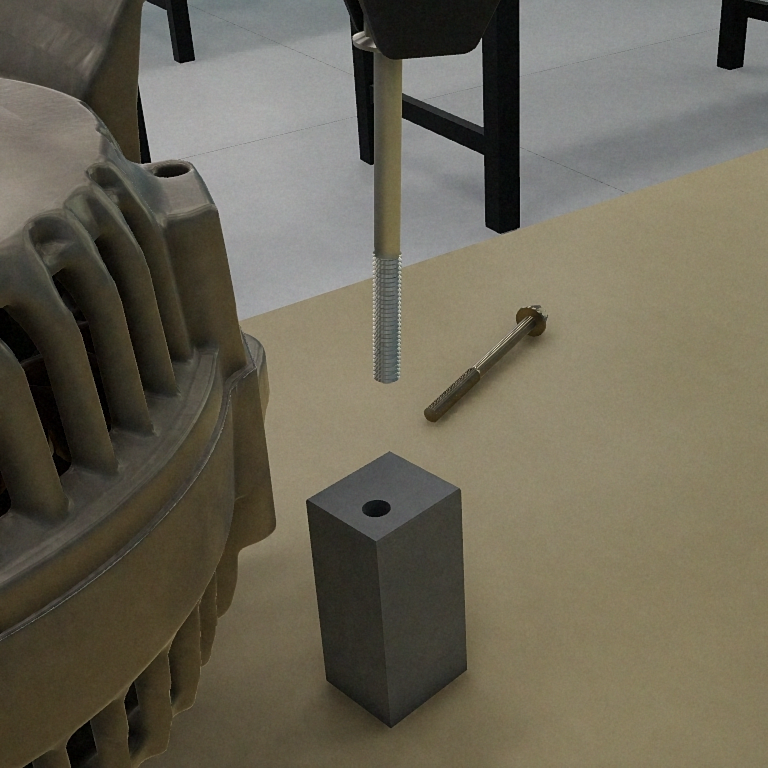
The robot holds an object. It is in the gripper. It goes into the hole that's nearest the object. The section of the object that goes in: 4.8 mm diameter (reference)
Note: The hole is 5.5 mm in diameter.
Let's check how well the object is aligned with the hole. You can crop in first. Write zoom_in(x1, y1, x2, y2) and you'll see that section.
zoom_in(210, 230, 610, 630)
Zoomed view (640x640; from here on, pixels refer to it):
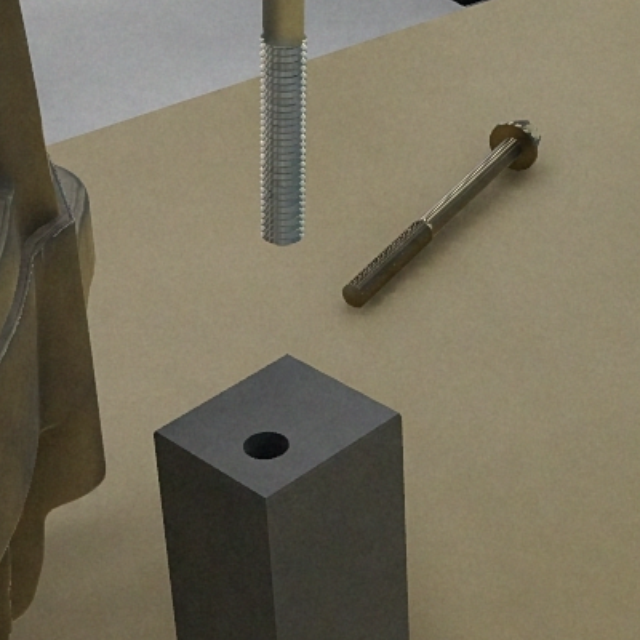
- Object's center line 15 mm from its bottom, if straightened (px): (274, 115)
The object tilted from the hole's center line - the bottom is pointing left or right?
Left
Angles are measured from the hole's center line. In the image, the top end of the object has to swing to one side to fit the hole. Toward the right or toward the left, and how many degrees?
Toward the left, 4°
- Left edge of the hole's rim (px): (242, 447)
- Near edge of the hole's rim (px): (266, 459)
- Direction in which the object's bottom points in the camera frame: [0.00, 0.85, 0.53]
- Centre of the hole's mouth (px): (266, 445)
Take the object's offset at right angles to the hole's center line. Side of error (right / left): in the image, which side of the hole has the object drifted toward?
Right
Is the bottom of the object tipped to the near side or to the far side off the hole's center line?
Far side
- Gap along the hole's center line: 29.3 mm
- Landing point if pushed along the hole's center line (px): (297, 455)
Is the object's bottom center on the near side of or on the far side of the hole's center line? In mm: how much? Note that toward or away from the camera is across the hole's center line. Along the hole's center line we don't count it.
2.4 mm to the near side
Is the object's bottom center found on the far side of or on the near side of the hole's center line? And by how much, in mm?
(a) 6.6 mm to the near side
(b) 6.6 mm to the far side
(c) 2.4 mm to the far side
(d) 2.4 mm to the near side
d
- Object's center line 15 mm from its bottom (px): (283, 116)
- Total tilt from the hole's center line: 4°
